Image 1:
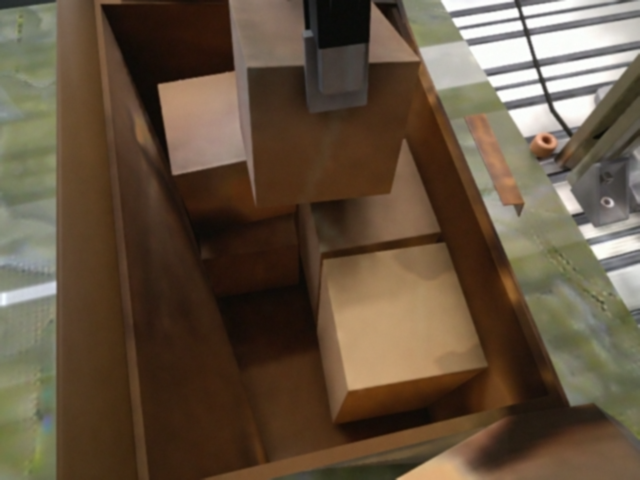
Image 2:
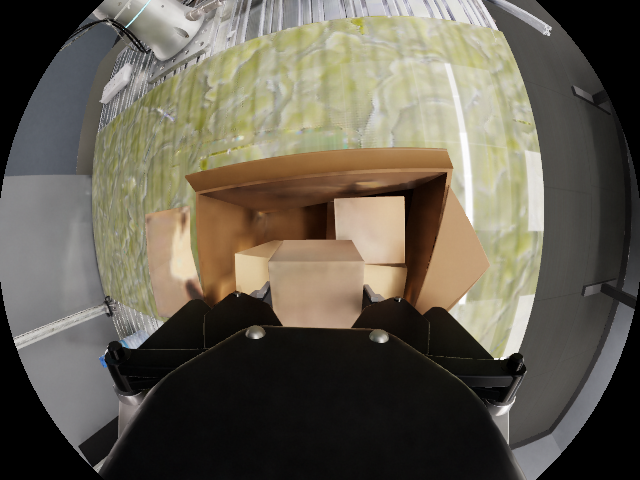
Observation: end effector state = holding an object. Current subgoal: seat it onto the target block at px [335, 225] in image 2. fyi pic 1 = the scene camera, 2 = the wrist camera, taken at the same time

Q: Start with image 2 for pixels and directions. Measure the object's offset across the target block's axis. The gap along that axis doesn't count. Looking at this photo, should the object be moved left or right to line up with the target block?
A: It should be moved right.

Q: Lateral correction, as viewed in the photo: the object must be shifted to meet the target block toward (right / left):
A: Right

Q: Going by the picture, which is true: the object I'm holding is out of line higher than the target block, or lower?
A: lower

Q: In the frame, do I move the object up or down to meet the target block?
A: up

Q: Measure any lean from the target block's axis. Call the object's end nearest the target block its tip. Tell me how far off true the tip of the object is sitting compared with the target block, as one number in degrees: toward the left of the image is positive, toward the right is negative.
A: 14°

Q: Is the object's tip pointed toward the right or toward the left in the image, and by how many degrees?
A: Toward the left, 14°

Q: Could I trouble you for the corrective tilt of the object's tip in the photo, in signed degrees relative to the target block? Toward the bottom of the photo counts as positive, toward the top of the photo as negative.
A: +6°
